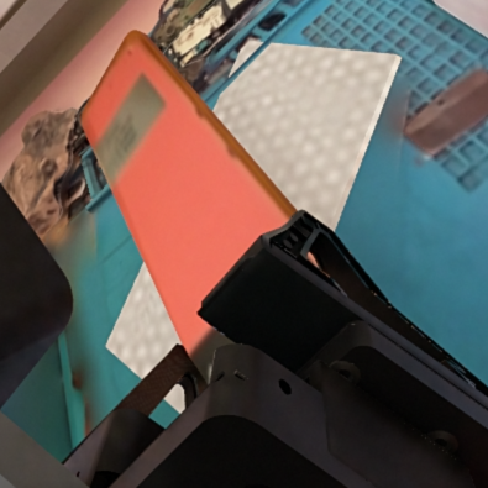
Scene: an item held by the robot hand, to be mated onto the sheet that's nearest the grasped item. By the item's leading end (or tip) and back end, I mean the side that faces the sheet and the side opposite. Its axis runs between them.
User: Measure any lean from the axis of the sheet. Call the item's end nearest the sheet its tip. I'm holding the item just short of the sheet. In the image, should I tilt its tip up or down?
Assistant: Down

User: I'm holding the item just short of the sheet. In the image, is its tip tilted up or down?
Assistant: Up

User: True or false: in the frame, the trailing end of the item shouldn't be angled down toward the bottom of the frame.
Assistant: True

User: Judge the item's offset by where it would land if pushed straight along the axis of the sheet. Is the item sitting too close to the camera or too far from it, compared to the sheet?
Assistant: Too far

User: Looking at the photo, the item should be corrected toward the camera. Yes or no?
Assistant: Yes

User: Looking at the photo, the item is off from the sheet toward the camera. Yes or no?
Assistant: No

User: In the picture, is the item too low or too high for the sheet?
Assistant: It's too low in the picture.

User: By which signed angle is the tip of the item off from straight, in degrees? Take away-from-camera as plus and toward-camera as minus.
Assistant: +5°

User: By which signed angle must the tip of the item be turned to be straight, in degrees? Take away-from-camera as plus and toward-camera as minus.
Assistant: -5°
